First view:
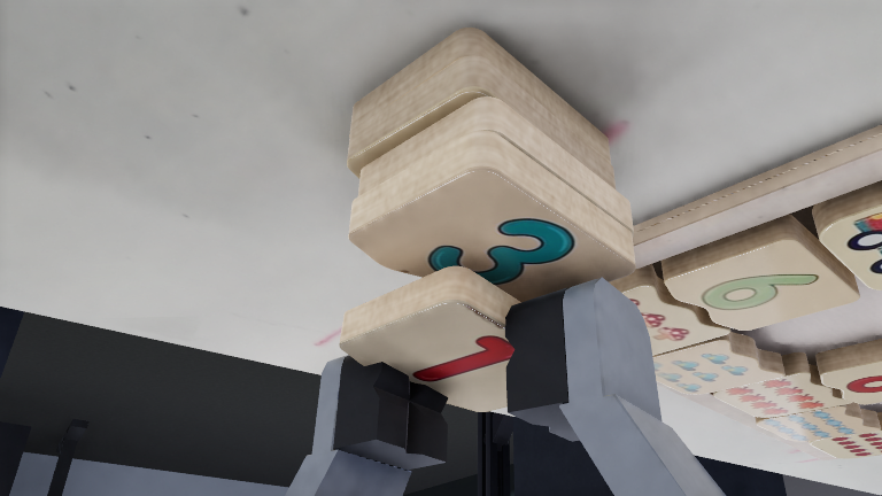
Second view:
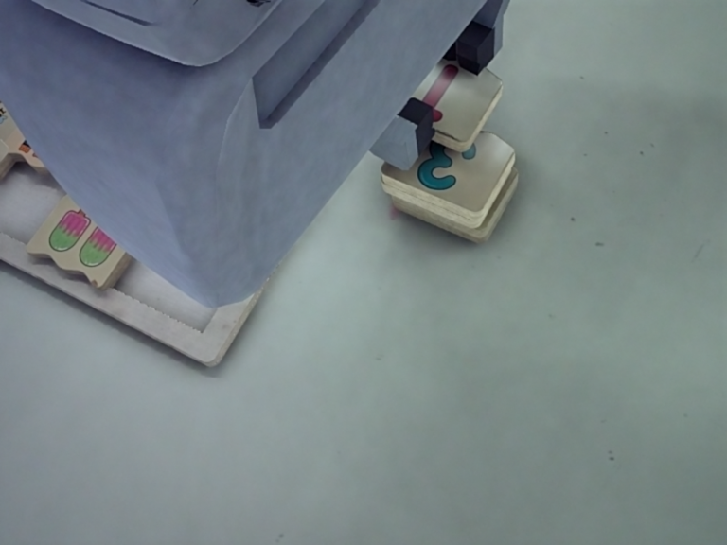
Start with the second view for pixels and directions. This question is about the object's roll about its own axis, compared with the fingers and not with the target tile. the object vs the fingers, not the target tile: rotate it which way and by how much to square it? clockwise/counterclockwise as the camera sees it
clockwise, 5°
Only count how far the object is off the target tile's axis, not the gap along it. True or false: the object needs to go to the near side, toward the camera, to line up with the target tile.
True
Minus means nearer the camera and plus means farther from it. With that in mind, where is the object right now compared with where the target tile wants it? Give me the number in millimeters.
+20.3 mm
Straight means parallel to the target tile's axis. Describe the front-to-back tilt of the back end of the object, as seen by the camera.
Leaning toward the camera
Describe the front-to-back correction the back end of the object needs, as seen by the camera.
Leaning away from the camera
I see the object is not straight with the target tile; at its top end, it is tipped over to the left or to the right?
It is tipped to the right.
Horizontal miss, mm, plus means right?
-2.2 mm
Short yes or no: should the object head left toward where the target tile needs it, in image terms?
No
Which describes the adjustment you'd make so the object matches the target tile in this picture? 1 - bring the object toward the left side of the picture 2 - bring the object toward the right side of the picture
2
